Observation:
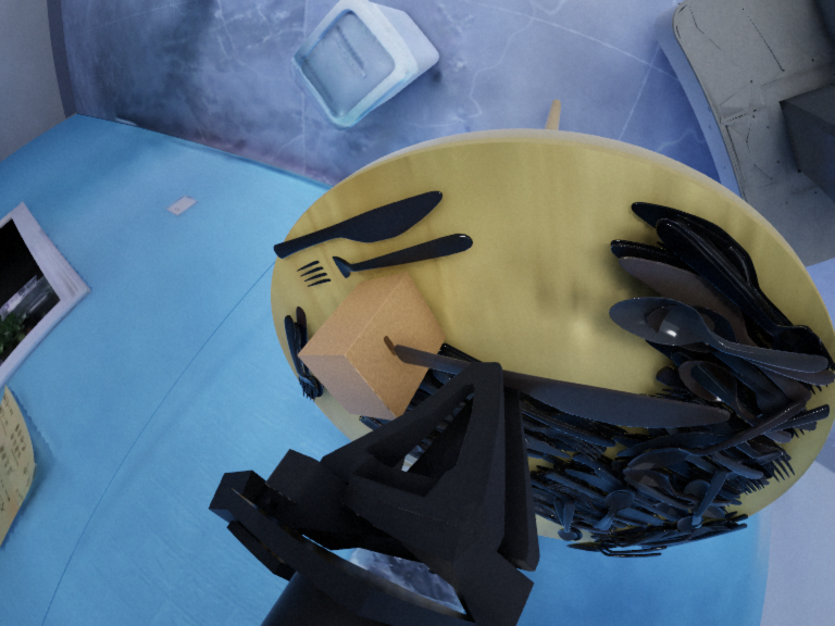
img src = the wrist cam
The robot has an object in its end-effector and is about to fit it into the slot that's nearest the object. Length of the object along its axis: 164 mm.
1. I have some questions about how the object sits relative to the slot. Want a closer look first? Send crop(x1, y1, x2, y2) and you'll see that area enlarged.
crop(360, 300, 500, 440)
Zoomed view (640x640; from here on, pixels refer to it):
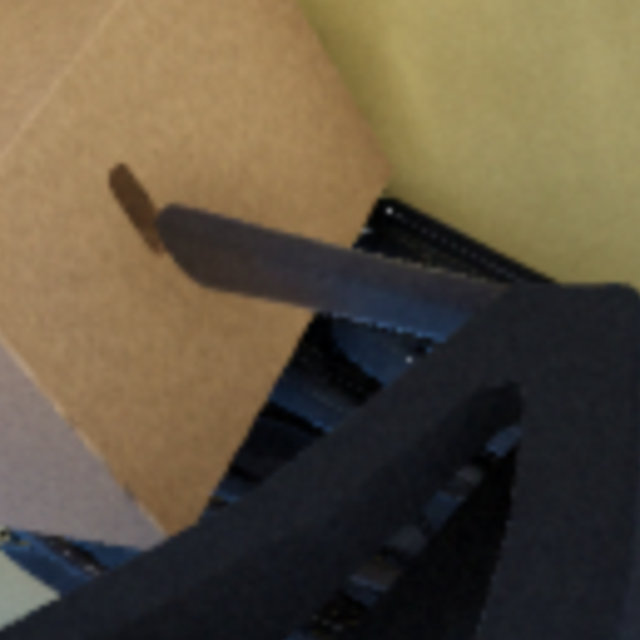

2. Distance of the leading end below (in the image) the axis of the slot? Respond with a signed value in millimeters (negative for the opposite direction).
4.4

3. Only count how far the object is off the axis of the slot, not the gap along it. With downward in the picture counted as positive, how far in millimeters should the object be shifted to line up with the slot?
-4.4 mm

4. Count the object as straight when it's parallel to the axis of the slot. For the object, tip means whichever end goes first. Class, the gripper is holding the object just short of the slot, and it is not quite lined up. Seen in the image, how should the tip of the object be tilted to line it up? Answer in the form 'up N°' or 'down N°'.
down 9°

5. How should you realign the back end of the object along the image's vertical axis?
Tilt it up
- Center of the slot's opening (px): (140, 210)
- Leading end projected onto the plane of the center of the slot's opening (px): (123, 244)
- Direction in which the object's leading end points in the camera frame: [-0.65, -0.06, 0.76]

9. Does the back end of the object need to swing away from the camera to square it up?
Yes

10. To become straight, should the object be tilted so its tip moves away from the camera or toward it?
It should be tilted so its tip moves toward the camera.
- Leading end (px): (179, 243)
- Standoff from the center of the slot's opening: 9.7 mm
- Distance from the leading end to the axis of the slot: 5.6 mm
